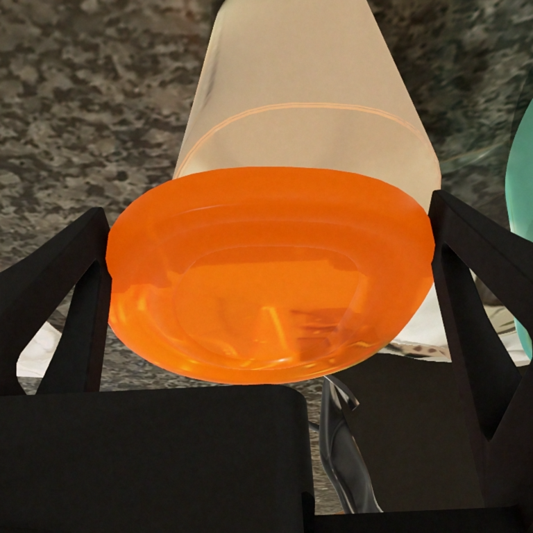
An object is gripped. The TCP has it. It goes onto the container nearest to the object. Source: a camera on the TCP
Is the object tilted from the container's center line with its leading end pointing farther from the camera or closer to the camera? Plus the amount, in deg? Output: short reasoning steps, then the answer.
Leading end at (260, 294)
10 mm back along its center line: (261, 321)
If it were straight, that would be at (261, 319)
The difference has a component of 2.8 px farther from the camera
At about 1.73 px/mm, that's 2.8 / 1.73 = 1.6 mm
Its back end leans asin(1.6 / 10) = 9° that way, so its leading end points closer to the camera
Answer: 9° closer
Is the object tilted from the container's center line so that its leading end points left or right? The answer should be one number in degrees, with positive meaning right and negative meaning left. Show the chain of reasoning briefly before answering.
Leading end at (260, 294)
10 mm back along its center line: (261, 321)
If it were straight, that would be at (261, 319)
The difference has a component of 0.3 px left
At about 3.11 px/mm, that's 0.3 / 3.11 = 0.1 mm
Its back end leans asin(0.1 / 10) = 1° that way, so its leading end points right
Answer: 1
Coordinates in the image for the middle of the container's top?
(295, 249)
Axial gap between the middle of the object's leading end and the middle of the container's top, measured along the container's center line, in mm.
17.9 mm
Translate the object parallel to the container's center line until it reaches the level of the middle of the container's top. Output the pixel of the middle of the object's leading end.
(259, 252)
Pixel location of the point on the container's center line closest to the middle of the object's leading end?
(299, 290)
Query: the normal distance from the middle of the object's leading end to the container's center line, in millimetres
12.8
